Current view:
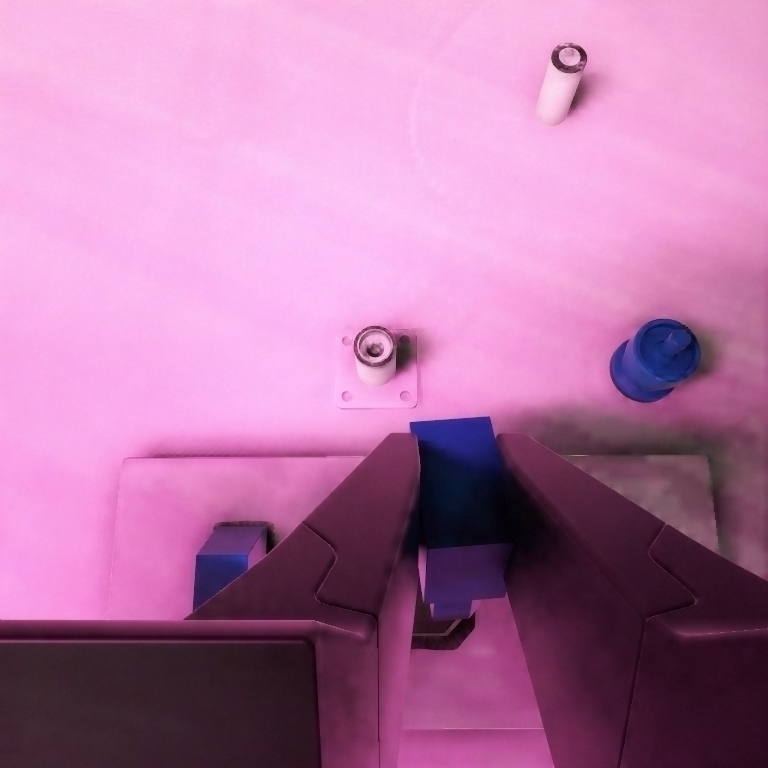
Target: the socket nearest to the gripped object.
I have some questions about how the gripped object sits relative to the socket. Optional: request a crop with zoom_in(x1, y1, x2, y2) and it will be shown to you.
zoom_in(280, 400, 590, 710)
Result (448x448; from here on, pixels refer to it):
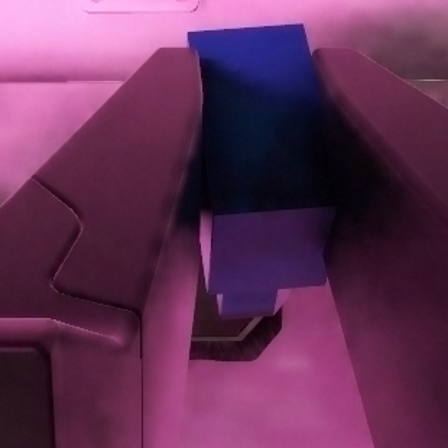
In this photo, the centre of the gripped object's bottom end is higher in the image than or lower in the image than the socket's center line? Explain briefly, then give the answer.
Leading end at (245, 247), socket at (227, 267)
Gap along the axis ≈ 18.7 mm
Pushed straight in, it lands at (233, 250)
Its miss has a component of 17.7 px toward the top of the picture
Scale that way ≈ 7.92 px/mm
Offset = 17.7 / 7.92 = 2.2 mm
=> higher
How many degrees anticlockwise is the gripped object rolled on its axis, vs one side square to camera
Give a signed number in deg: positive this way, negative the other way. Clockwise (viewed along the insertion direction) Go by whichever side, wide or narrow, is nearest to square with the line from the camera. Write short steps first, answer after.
Across its leading end, its midline runs from (210, 250) to (279, 244)
Square to the camera, that would run from (210, 242) to (279, 252)
So it's rolled about 15° anticlockwise
=> 15
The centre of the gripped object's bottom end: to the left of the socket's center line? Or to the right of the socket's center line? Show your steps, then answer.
Leading end at (245, 247), socket at (227, 267)
Gap along the axis ≈ 18.7 mm
Pushed straight in, it lands at (233, 250)
Its miss has a component of 7.0 px to the right
Scale that way ≈ 7.66 px/mm
Offset = 7.0 / 7.66 = 0.9 mm
=> right
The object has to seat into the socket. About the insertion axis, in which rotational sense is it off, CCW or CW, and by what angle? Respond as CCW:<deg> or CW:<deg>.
CCW:5
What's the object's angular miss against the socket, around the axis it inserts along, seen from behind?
5 degrees counterclockwise
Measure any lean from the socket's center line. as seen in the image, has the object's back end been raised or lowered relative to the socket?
it's been raised.
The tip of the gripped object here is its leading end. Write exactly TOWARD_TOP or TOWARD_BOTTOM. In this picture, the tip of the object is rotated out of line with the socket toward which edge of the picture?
TOWARD_BOTTOM
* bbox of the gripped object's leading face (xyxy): [202, 183, 288, 319]
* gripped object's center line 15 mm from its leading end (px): (253, 177)
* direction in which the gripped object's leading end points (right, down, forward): [0.01, 0.67, 0.74]
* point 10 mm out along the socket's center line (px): (232, 267)
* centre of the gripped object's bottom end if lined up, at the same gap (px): (237, 268)
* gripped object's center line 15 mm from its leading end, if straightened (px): (256, 245)
